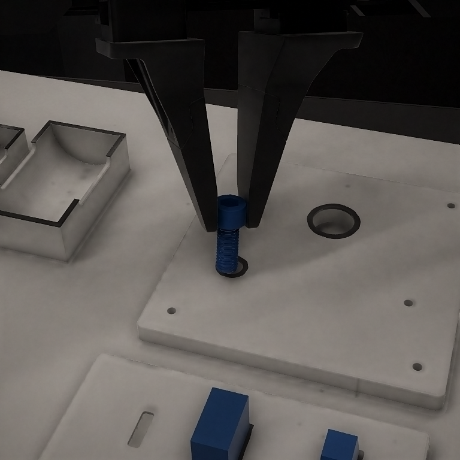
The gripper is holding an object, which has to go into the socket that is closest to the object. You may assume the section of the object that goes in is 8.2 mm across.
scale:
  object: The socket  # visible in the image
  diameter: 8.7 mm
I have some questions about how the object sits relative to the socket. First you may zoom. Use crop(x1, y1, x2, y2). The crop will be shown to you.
crop(160, 190, 290, 320)
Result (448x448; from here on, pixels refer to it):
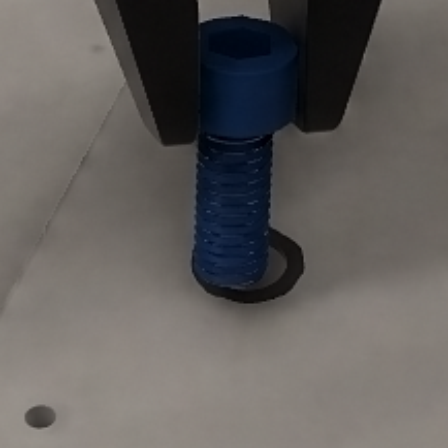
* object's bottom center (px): x=230, y=270
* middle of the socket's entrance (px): x=247, y=262
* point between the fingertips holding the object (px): x=249, y=128
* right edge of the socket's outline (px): x=286, y=261
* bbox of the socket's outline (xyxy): [209, 236, 286, 290]
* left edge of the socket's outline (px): x=208, y=264
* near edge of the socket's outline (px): x=248, y=290
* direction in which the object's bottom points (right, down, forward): [-0.04, 0.86, 0.50]
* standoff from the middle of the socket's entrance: 3.7 mm
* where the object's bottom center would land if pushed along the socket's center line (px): x=231, y=294

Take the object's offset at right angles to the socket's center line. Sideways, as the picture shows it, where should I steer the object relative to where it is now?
Further right

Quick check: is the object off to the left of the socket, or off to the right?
It's off to the left.

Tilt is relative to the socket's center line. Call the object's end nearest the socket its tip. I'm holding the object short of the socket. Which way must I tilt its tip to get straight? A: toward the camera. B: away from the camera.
B

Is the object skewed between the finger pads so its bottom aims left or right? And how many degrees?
0°

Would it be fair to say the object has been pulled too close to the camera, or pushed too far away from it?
pulled

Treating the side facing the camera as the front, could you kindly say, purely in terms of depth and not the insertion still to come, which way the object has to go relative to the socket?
Toward the back
